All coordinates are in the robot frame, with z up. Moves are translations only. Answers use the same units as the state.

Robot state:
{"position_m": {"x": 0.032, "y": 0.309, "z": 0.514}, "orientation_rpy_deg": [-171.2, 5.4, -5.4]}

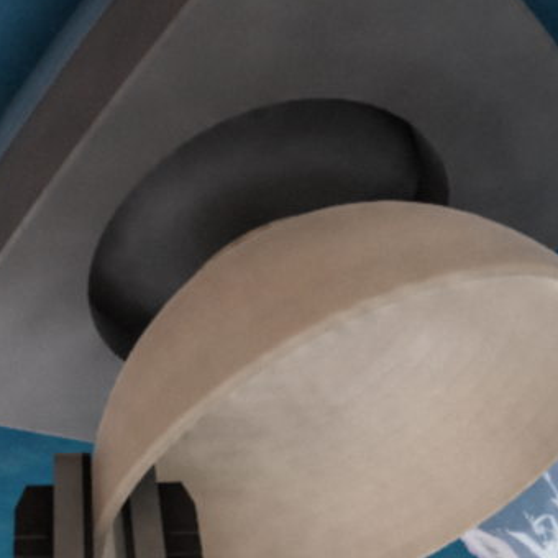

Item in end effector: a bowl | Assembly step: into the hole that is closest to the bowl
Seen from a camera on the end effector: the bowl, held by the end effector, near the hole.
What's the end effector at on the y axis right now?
0.309

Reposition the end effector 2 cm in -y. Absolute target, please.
{"x": 0.032, "y": 0.289, "z": 0.514}
